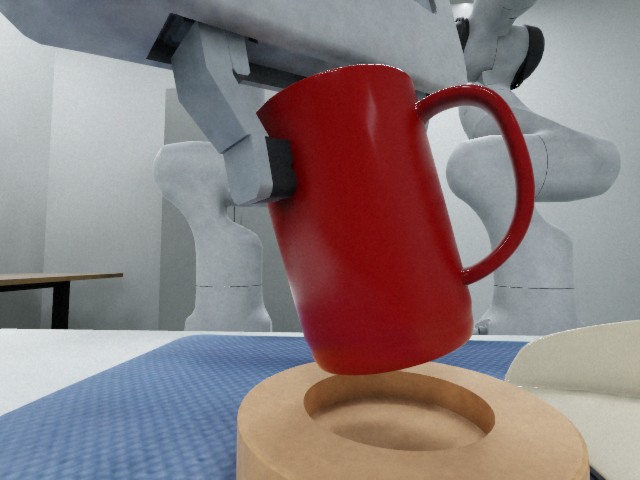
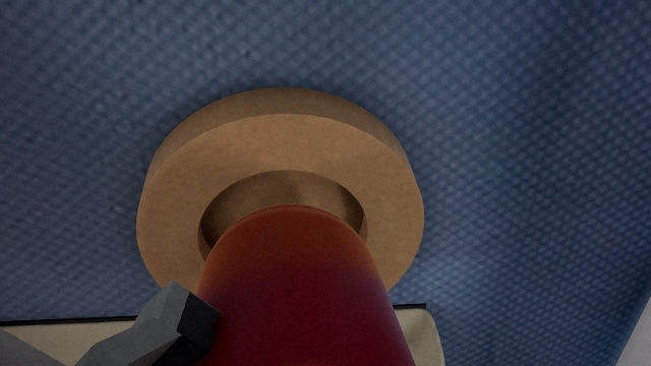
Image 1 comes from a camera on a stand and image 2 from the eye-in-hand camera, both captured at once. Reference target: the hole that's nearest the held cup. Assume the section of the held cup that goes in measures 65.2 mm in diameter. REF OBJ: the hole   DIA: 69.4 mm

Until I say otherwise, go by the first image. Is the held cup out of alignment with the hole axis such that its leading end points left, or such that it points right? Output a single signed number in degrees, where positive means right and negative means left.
15
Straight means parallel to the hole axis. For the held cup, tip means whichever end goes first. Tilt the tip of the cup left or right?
Left
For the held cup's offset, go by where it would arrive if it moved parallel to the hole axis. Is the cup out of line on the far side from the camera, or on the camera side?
On the far side from the camera, 1 mm.
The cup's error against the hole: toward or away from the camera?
Away
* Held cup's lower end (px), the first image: (392, 343)
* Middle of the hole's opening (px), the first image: (393, 399)
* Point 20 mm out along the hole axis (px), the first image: (392, 346)
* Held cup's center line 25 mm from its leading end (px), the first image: (375, 282)
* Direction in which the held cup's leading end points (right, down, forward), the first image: [0.26, 0.96, -0.08]
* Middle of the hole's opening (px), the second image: (284, 239)
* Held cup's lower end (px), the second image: (289, 275)
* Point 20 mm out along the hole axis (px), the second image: (286, 274)
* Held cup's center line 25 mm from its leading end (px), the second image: (291, 313)
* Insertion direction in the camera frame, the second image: [-0.10, -0.59, 0.80]
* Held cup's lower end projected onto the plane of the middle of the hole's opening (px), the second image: (286, 238)
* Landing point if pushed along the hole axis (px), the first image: (392, 398)
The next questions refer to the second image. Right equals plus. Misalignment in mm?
1 mm
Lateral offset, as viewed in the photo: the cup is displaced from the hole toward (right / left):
Right
